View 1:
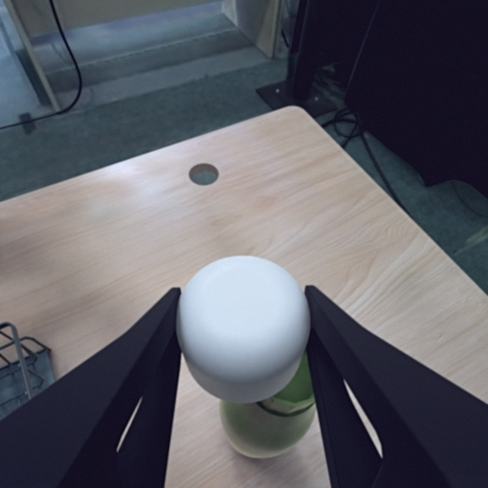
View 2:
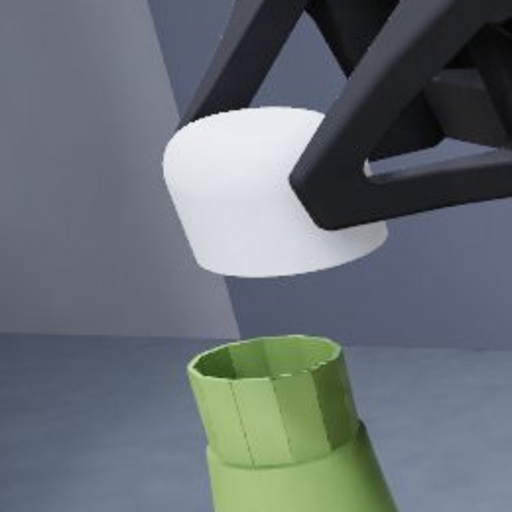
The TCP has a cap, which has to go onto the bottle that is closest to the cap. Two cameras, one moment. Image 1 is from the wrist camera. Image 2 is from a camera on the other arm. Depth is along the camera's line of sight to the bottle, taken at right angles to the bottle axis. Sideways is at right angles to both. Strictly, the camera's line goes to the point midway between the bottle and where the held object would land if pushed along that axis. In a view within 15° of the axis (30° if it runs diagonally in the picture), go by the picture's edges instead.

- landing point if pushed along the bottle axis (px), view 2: (326, 373)
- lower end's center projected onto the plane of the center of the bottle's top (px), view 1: (238, 363)
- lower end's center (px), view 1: (242, 340)
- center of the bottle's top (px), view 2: (266, 357)
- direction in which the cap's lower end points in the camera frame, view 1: [-0.02, 0.63, 0.78]
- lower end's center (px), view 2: (295, 244)
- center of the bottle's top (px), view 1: (291, 361)

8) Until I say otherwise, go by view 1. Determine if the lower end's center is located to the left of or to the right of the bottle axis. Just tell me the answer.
left

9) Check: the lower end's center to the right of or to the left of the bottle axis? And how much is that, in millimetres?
left, 23.9 mm
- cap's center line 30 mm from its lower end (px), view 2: (254, 121)

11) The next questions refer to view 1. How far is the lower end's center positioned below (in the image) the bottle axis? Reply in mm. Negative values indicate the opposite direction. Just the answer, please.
1.2

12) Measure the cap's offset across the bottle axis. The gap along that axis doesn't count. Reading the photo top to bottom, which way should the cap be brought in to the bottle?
Toward the top
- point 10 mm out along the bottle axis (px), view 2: (257, 322)

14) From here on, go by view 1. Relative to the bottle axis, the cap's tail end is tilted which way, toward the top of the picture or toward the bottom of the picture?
up
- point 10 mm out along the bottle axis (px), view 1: (295, 355)
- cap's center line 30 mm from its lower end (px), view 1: (244, 299)

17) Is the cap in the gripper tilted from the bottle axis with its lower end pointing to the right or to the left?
right
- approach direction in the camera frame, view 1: [-0.05, 0.53, 0.85]

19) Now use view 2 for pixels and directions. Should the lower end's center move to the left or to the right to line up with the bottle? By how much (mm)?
left, 12.9 mm

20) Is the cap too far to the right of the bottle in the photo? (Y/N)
Y

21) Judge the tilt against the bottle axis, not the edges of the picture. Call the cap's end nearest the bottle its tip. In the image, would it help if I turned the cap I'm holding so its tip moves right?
No

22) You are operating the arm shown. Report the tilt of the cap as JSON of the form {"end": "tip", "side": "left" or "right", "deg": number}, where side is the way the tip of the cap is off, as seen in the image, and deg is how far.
{"end": "tip", "side": "right", "deg": 5}
